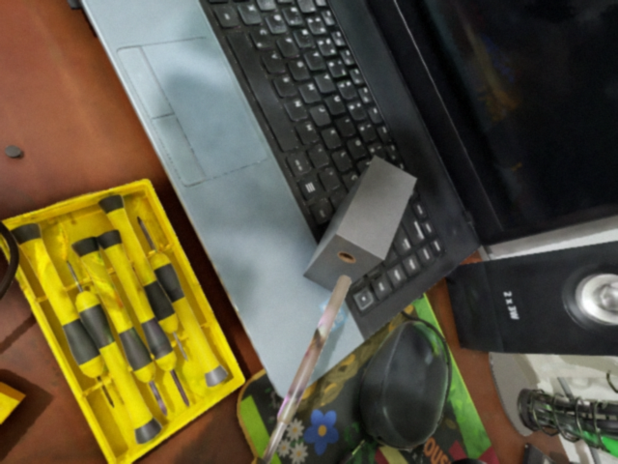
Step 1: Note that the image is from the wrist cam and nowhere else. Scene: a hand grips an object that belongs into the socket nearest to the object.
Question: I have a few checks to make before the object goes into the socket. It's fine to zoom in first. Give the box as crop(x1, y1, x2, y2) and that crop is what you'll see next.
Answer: crop(300, 220, 400, 320)
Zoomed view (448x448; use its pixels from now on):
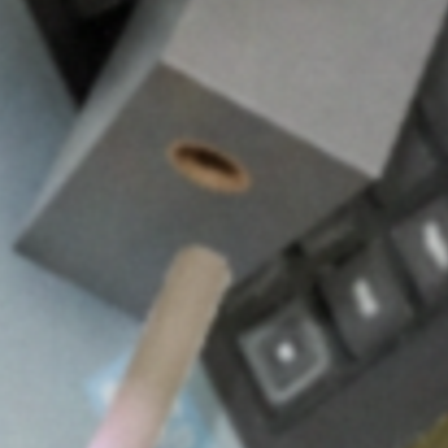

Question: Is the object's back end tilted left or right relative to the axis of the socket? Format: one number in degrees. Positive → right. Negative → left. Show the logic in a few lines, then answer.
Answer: Leading end at (207,257)
20 mm back along its center line: (139,412)
If it were straight, that would be at (138,412)
The difference has a component of 0.7 px right
At about 9.28 px/mm, that's 0.7 / 9.28 = 0.1 mm
Its back end leans asin(0.1 / 20) = 0° that way
Answer: 0

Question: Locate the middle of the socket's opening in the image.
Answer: (208,167)

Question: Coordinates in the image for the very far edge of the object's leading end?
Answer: (202,268)

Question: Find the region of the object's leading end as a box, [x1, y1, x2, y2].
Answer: [180, 241, 233, 273]

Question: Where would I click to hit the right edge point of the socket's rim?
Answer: (242,182)

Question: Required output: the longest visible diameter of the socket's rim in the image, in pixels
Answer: 74 px

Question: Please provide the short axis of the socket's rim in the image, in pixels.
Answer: 32 px

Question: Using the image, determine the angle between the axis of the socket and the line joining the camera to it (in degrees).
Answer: 64 deg

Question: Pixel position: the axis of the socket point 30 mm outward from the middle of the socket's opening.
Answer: (106,388)

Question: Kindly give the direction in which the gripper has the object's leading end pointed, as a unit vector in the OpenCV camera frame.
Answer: [0.42, -0.78, 0.46]

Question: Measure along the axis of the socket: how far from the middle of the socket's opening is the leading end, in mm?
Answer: 11.4 mm

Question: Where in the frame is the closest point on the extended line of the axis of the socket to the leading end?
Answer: (171,247)

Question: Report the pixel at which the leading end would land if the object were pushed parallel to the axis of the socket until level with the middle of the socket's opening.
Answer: (243,175)
